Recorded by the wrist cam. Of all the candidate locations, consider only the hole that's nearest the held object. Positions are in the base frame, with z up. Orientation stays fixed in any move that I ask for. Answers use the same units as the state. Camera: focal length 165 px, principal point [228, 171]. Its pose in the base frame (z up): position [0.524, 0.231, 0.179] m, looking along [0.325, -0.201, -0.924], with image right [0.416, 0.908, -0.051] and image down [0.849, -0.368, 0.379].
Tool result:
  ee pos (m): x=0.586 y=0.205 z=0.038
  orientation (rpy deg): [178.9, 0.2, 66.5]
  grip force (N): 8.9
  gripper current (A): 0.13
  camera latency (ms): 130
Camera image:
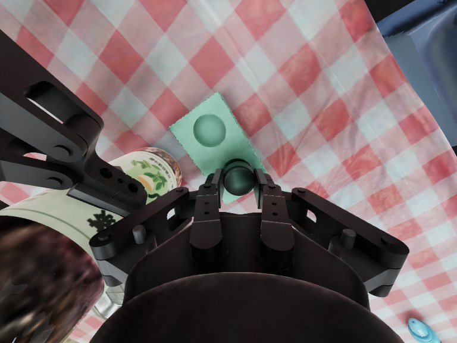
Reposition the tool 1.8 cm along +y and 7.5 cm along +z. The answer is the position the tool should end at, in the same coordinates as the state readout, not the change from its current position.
x=0.586 y=0.223 z=0.113
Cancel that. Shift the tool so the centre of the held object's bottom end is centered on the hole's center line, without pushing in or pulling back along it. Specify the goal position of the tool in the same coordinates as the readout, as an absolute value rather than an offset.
x=0.584 y=0.204 z=0.038
